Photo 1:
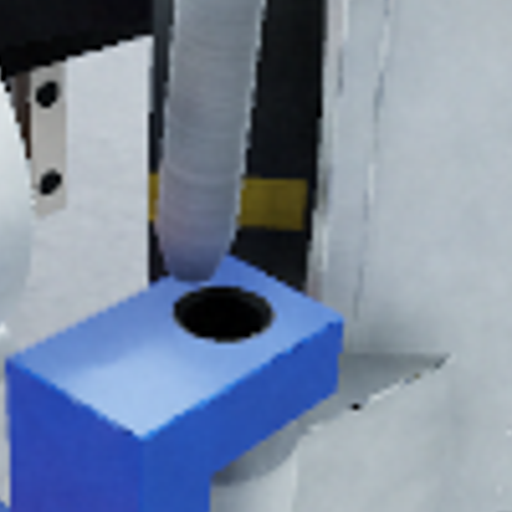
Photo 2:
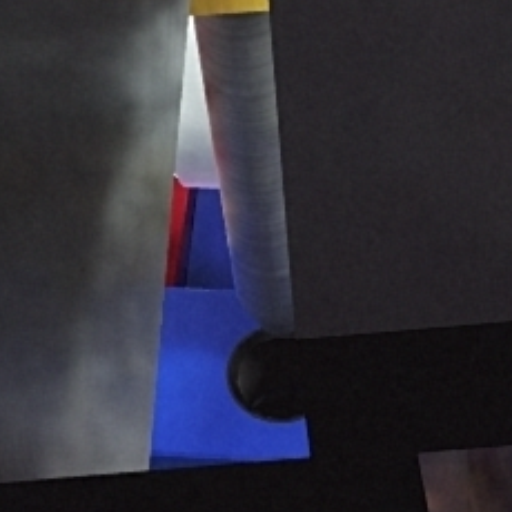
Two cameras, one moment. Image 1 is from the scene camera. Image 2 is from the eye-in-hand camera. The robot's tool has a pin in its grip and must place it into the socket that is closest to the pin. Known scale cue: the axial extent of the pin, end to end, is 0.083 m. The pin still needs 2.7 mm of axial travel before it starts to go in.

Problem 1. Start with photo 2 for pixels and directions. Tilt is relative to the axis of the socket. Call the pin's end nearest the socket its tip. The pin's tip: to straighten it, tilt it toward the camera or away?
Toward, by 4°.
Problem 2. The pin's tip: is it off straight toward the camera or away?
Away, by 4°.
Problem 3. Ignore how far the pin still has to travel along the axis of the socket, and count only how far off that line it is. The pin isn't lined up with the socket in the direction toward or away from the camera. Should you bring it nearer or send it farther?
Nearer
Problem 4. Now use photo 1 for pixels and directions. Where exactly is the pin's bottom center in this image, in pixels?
(191, 273)
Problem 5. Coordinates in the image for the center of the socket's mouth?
(224, 313)
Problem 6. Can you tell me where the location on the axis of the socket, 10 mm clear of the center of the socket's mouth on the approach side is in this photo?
(229, 223)
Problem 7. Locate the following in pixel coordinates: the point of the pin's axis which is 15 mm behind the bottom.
(205, 136)
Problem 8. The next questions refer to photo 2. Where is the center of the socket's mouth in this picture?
(281, 372)
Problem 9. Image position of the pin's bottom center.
(280, 314)
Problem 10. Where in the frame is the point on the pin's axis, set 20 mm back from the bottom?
(264, 186)
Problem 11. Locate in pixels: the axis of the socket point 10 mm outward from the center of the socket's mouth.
(273, 307)
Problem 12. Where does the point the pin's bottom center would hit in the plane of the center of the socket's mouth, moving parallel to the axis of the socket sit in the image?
(282, 331)
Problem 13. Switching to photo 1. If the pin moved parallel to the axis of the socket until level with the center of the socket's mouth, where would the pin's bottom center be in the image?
(190, 297)
